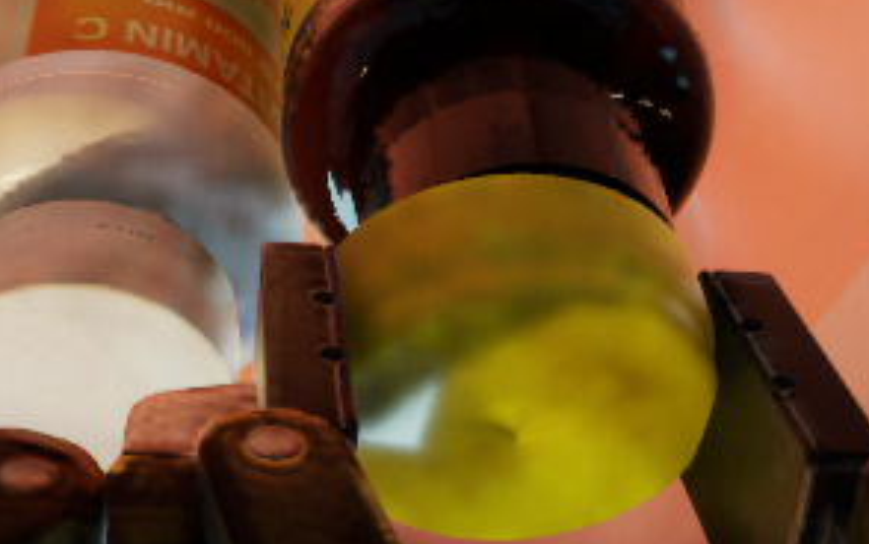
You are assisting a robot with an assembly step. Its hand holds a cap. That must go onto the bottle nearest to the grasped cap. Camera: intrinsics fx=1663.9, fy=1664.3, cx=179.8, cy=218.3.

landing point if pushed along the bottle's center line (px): x=495, y=297

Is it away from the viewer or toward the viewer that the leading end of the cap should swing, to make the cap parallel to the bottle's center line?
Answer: away

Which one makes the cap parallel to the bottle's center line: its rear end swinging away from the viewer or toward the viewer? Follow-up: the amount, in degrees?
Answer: toward, 4 deg
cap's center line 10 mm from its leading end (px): x=510, y=392
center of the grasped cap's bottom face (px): x=498, y=317

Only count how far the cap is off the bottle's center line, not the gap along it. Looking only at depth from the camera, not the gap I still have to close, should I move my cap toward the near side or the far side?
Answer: Toward the near side.

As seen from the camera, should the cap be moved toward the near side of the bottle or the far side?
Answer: near
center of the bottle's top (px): x=522, y=287
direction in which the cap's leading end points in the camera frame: [0.03, -0.69, 0.72]

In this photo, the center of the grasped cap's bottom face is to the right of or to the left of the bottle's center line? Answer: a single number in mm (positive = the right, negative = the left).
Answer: -3

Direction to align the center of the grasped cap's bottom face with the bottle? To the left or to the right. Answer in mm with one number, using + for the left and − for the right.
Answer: -3
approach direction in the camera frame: [0.04, -0.64, 0.77]
